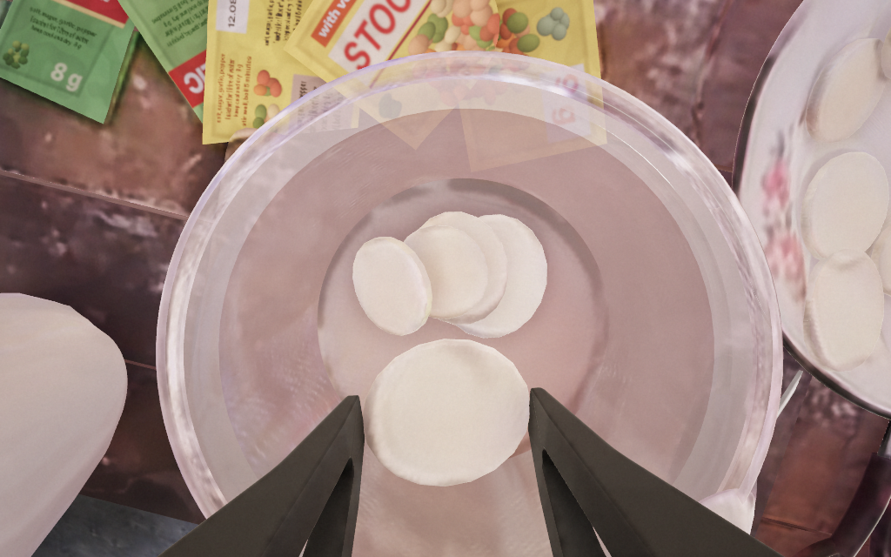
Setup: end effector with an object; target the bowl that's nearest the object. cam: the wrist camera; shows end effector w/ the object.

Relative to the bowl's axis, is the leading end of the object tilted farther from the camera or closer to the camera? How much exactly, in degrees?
Farther, 4°

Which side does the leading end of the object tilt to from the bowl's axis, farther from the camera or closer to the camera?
Farther

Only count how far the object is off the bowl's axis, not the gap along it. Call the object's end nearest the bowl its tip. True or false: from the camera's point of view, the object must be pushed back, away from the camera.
False

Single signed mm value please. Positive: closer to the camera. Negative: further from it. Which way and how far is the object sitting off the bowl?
-6.2
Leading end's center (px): [446, 409]
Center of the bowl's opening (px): [461, 380]
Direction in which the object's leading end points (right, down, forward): [0.01, -0.04, 1.00]
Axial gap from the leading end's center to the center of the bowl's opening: 6.0 mm
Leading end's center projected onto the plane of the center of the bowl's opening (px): [447, 400]
